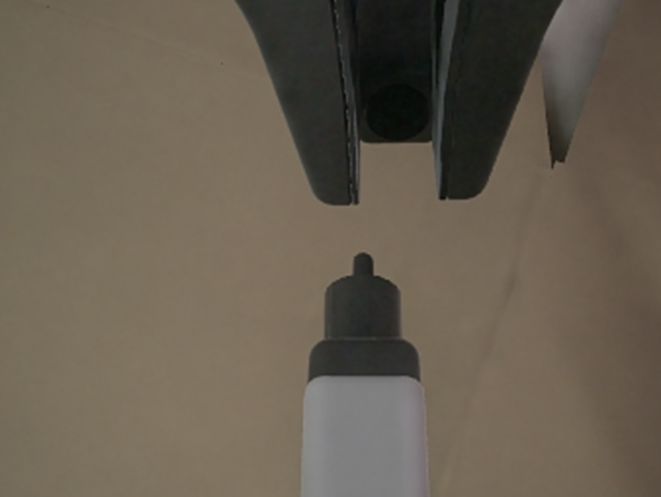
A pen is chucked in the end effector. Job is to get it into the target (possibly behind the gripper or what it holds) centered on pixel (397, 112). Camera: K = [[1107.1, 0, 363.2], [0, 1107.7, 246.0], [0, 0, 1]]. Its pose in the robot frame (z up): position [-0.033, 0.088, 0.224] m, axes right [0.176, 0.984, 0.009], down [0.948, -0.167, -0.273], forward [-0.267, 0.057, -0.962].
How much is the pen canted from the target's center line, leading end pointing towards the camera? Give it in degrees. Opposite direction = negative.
-7
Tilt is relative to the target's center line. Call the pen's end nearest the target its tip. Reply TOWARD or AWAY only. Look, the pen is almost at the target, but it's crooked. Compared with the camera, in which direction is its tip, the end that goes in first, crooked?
AWAY
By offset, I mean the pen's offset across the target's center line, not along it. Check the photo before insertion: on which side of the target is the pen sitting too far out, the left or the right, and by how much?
The left, 4.7 mm
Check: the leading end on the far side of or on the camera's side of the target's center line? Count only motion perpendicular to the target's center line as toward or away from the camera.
Far side
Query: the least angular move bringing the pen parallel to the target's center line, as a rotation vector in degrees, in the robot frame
[1, 7, 0]
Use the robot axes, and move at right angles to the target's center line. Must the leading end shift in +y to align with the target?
Yes
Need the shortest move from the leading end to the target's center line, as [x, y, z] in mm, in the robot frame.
[-0.2, 4.7, 3.5]
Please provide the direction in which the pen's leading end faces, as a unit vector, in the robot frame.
[-0.90, 0.16, -0.40]
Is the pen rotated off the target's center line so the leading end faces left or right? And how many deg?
0°
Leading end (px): (362, 254)
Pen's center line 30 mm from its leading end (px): (364, 468)
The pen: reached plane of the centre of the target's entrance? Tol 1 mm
No
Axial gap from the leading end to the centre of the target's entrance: 20.2 mm
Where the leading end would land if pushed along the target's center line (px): (362, 129)
